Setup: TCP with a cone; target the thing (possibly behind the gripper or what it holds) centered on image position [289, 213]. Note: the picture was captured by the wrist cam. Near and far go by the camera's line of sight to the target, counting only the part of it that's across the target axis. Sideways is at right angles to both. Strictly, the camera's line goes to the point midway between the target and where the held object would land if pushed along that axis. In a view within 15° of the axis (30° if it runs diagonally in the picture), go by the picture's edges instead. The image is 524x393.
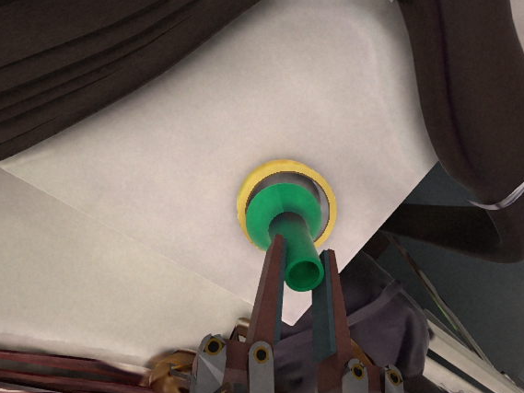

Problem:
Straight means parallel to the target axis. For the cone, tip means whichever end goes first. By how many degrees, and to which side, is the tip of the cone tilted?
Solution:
2° to the right
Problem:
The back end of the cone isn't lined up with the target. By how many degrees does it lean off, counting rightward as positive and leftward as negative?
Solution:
-2°
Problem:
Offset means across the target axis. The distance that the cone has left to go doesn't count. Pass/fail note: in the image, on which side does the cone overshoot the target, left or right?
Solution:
Left
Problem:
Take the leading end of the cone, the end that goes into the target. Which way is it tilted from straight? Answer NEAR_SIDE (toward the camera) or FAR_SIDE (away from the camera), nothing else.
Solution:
NEAR_SIDE
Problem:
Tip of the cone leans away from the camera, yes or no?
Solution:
No
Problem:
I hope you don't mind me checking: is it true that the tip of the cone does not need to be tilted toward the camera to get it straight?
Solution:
Yes
